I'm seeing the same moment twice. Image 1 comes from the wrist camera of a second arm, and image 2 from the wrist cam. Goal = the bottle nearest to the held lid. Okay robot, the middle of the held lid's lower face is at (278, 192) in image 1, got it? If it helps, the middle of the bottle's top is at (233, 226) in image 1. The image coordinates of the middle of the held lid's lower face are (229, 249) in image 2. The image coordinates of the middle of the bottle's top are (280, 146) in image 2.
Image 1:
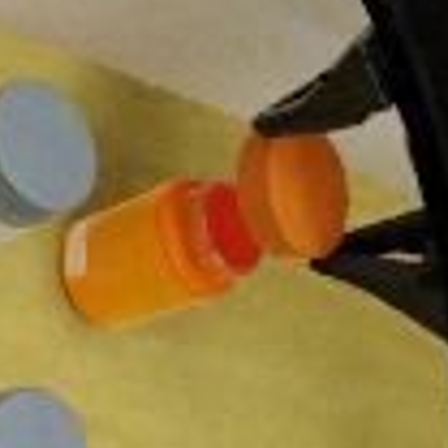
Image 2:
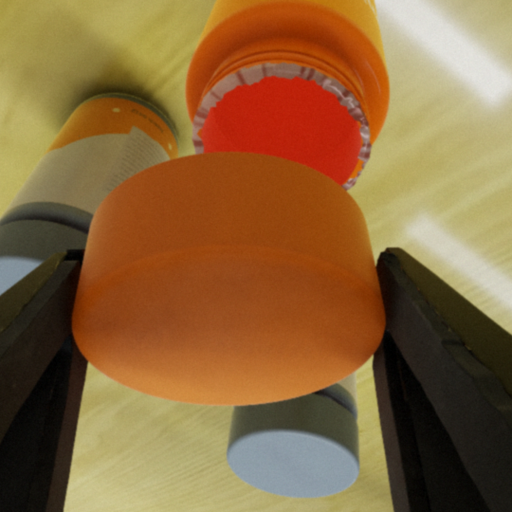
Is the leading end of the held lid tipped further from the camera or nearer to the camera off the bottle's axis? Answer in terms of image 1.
Further

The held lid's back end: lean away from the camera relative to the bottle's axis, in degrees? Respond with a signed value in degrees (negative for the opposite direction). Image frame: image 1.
-5.8

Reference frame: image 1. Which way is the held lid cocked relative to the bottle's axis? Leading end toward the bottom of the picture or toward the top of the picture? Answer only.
Up

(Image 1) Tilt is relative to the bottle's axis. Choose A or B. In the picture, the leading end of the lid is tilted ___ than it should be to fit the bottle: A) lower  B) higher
B

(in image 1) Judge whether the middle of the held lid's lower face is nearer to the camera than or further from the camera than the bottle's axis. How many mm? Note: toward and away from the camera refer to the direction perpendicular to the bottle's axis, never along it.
Nearer, 3.5 mm

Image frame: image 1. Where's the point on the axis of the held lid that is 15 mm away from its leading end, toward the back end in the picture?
(305, 189)

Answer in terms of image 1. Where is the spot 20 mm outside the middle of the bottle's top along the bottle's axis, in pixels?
(267, 214)

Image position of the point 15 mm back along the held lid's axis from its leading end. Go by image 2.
(229, 324)

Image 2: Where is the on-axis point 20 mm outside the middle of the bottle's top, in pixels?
(273, 203)

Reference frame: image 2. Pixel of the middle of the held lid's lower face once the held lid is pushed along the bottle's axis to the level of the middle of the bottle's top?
(248, 149)

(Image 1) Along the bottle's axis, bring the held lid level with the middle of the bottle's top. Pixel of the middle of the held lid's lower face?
(223, 212)

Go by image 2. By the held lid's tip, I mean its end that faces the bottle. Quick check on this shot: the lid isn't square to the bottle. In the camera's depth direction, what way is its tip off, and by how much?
Toward the camera, 7.5°

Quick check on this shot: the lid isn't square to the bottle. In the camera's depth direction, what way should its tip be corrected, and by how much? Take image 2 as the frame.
Away from the camera, 7.5°

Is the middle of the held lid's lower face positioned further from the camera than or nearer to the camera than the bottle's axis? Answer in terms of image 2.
Further

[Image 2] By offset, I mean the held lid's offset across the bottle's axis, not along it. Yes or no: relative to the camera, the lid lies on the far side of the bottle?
Yes
